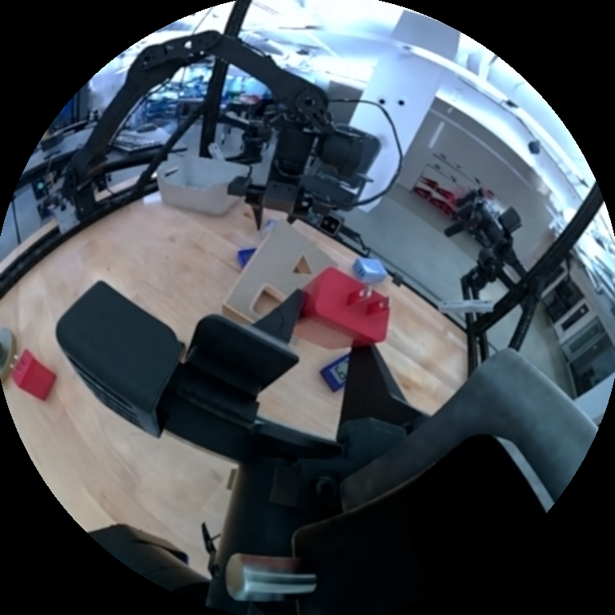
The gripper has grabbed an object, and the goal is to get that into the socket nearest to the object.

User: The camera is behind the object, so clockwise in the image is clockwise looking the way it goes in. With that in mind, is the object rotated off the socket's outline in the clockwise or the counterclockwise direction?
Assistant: It's rotated off in the counterclockwise direction.

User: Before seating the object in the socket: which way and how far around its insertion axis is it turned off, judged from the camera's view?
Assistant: counterclockwise 7.3°

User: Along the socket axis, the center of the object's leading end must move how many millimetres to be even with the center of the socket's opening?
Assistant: Hard to tell at this size: roughly 50 to 72 mm. A closer look would help.

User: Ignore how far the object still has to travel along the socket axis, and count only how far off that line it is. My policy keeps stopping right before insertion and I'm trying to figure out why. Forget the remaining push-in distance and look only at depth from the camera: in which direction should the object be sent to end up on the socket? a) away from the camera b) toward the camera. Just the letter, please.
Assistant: b

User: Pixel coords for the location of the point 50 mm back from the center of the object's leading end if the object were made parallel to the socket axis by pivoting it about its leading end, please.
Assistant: (357, 331)

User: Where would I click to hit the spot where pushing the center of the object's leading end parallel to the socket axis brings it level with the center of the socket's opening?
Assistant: (280, 318)

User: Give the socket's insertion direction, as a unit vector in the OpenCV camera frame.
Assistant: [-0.47, -0.01, 0.88]

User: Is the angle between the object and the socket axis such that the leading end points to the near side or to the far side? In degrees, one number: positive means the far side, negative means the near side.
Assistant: 4.6

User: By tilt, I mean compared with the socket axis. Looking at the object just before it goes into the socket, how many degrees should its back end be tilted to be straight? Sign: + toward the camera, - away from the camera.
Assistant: -4.6°

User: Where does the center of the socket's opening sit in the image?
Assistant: (277, 309)

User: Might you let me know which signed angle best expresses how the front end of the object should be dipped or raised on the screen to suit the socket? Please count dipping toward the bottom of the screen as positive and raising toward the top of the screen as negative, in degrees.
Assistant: -14.0°

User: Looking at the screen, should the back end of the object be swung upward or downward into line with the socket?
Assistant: downward

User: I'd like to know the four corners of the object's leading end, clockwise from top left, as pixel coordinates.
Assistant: (288, 294), (340, 318), (332, 351), (276, 330)

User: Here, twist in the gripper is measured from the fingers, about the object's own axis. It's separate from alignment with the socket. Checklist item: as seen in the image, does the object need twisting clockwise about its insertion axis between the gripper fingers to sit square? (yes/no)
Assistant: Yes

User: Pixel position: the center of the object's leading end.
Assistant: (311, 324)
